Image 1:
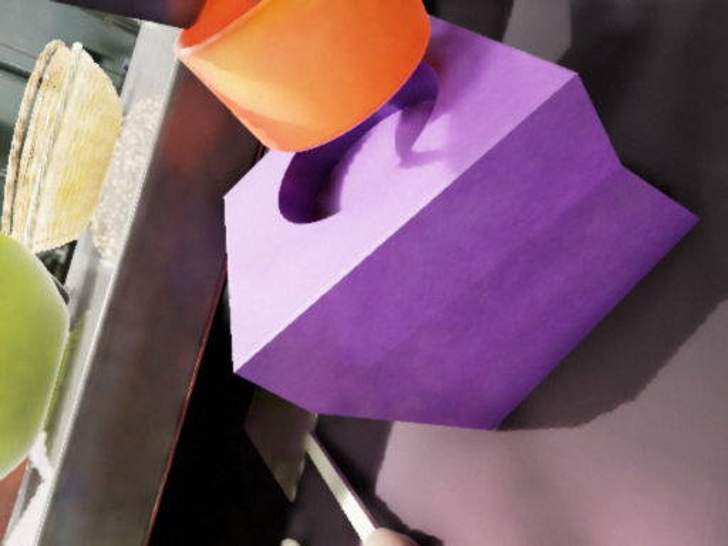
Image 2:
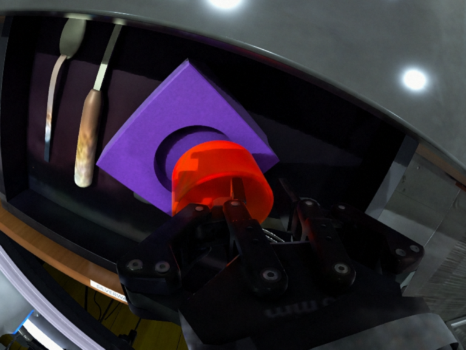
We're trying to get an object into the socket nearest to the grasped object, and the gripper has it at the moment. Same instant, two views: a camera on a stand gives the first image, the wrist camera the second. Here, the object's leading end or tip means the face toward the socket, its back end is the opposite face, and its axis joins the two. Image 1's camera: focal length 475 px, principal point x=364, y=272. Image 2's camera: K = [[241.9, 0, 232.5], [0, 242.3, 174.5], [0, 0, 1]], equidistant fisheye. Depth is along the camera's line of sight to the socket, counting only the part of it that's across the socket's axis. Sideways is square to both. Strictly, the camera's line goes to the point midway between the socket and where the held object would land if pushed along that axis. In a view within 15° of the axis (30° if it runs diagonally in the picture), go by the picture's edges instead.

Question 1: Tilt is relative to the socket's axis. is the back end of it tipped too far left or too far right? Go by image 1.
right
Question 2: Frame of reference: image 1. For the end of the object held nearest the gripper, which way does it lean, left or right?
right
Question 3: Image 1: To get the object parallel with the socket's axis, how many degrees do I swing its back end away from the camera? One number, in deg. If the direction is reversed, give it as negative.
3.2
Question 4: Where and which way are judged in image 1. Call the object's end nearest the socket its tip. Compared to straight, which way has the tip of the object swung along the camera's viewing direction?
Away from the camera
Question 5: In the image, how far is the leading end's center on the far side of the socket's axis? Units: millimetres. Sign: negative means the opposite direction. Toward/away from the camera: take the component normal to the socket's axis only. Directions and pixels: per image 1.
6.7
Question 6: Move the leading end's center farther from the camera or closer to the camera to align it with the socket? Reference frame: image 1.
Closer
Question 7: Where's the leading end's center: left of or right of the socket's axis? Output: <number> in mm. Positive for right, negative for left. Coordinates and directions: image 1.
9.2
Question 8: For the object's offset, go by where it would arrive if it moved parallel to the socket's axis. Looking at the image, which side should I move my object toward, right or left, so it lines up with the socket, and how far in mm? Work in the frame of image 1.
Left, 9.2 mm
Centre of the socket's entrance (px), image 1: x=350, y=140
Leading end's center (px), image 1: x=343, y=83
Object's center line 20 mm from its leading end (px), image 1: x=301, y=20
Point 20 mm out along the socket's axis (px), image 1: x=302, y=88
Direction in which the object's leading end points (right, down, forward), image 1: [0.52, 0.56, 0.64]
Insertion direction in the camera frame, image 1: [0.63, 0.52, 0.58]
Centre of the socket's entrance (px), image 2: x=196, y=165
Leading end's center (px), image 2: x=214, y=174
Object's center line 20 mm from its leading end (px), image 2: x=219, y=195
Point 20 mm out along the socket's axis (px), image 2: x=198, y=181
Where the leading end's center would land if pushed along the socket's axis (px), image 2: x=212, y=166
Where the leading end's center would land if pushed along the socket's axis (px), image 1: x=367, y=110
